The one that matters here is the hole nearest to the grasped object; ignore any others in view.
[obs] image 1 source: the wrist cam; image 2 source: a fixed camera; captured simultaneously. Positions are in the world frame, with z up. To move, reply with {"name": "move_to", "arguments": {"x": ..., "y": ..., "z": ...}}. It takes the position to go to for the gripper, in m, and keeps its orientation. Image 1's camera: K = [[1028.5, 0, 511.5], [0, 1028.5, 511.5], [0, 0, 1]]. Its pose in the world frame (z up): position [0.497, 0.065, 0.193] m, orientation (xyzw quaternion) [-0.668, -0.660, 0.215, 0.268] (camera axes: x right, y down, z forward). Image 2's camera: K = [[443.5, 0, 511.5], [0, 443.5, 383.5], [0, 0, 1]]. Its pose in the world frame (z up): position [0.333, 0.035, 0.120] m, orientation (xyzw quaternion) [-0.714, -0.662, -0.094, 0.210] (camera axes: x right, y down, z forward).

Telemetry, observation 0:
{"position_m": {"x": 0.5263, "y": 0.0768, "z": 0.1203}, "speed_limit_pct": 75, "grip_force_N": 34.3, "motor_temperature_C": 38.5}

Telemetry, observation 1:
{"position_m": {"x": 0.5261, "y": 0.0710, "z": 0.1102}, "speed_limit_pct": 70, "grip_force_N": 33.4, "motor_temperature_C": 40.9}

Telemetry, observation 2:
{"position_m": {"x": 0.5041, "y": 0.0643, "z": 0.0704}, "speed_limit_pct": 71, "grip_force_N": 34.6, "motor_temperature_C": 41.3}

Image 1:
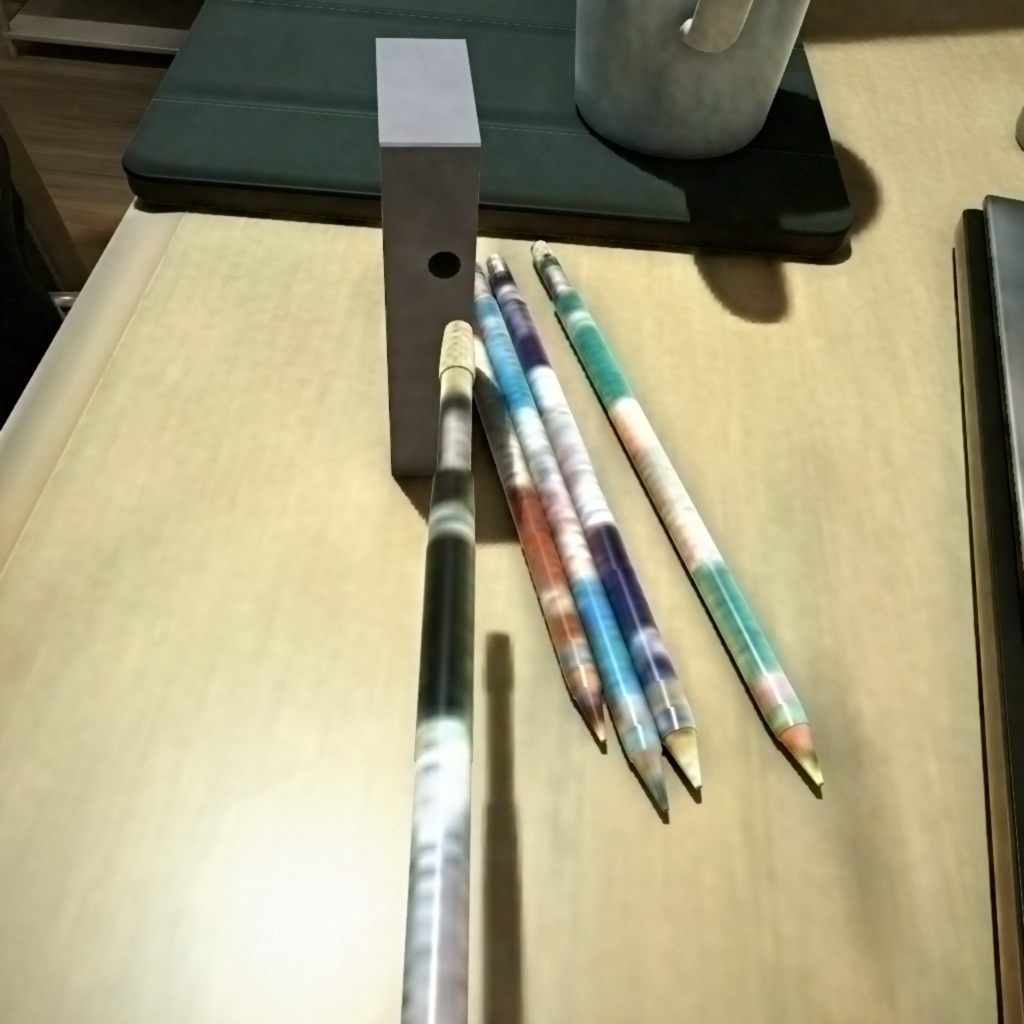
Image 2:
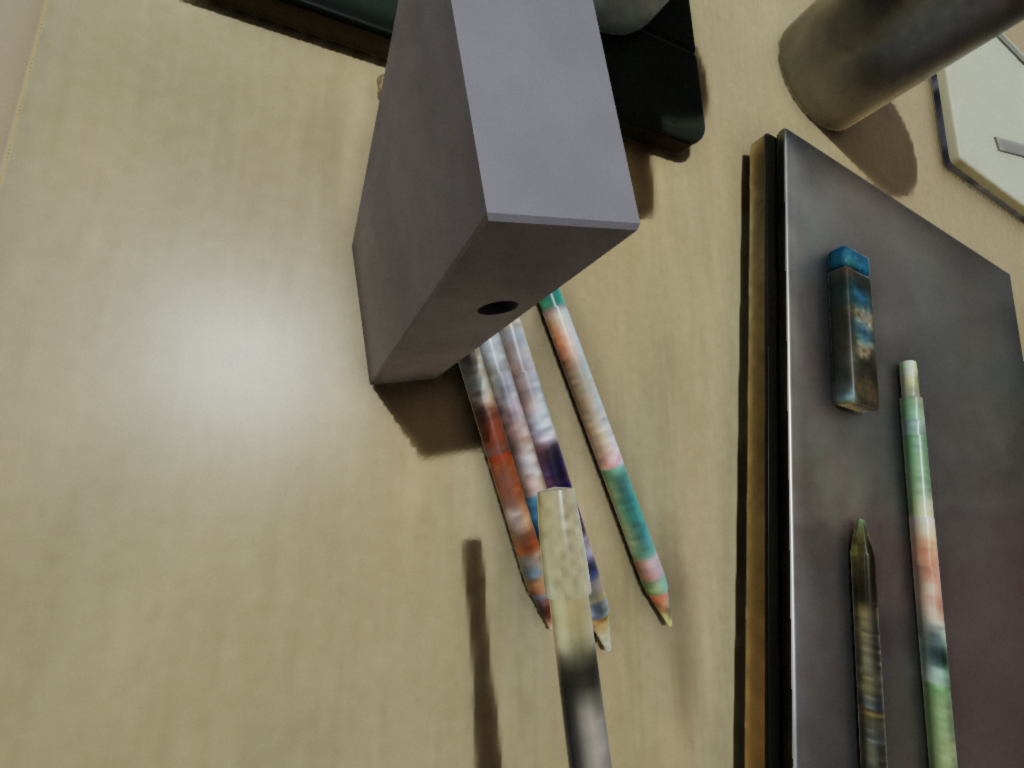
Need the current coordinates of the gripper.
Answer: {"x": 0.5041, "y": 0.0643, "z": 0.0704}
